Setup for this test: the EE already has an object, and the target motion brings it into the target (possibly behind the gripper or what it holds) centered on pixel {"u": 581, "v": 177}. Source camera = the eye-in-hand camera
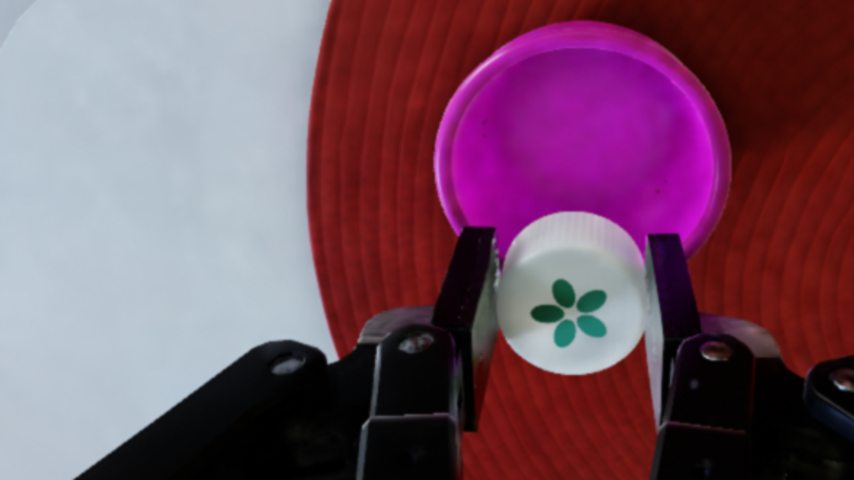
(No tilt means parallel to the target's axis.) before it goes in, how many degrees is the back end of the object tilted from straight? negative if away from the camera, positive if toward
+3°
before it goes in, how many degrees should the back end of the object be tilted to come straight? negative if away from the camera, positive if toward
-3°
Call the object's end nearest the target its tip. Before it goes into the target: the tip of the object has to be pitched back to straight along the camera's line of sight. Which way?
Toward the lens
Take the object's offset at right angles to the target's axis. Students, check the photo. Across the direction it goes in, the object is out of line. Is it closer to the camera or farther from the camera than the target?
Farther
